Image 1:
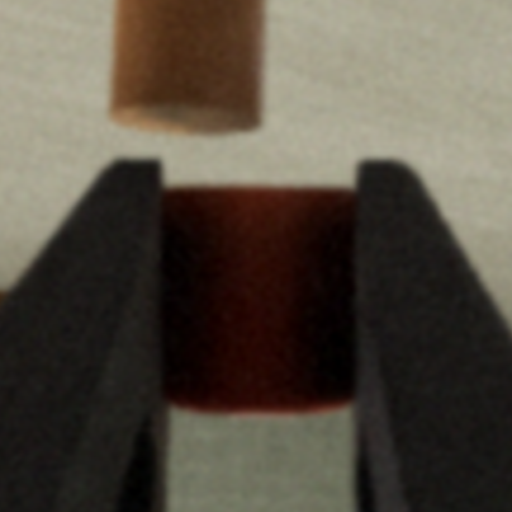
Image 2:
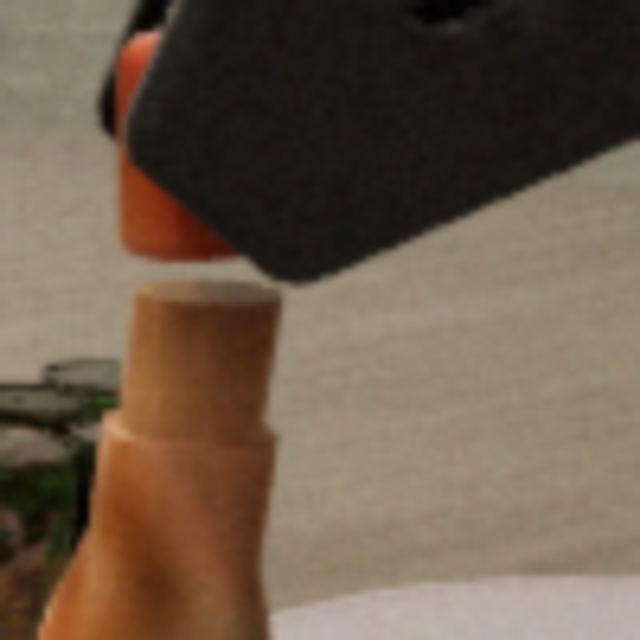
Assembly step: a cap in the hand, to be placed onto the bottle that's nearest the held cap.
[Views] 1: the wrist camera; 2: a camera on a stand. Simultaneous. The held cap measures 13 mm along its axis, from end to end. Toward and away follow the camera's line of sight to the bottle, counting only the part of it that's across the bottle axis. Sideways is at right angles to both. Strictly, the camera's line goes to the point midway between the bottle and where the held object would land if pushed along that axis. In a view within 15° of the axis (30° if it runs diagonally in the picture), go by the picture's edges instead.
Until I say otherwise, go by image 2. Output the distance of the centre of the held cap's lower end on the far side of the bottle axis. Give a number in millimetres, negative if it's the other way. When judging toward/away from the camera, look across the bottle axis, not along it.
-4.5

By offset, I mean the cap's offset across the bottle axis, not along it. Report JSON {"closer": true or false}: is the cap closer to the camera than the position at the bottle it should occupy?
{"closer": true}

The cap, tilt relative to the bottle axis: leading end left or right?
Right

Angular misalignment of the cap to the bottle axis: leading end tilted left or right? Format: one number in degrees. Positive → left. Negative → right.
-8
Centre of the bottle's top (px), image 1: (186, 120)
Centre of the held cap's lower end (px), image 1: (260, 186)
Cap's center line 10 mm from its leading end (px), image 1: (259, 351)
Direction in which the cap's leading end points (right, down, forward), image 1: [0.00, -0.99, 0.16]
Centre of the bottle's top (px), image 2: (208, 291)
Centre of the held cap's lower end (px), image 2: (223, 243)
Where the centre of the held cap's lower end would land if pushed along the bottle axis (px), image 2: (215, 303)
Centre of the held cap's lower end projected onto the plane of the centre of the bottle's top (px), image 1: (262, 123)

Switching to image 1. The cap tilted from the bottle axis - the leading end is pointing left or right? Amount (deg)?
Left, 2°

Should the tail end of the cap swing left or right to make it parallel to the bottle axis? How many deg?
Left, 2°
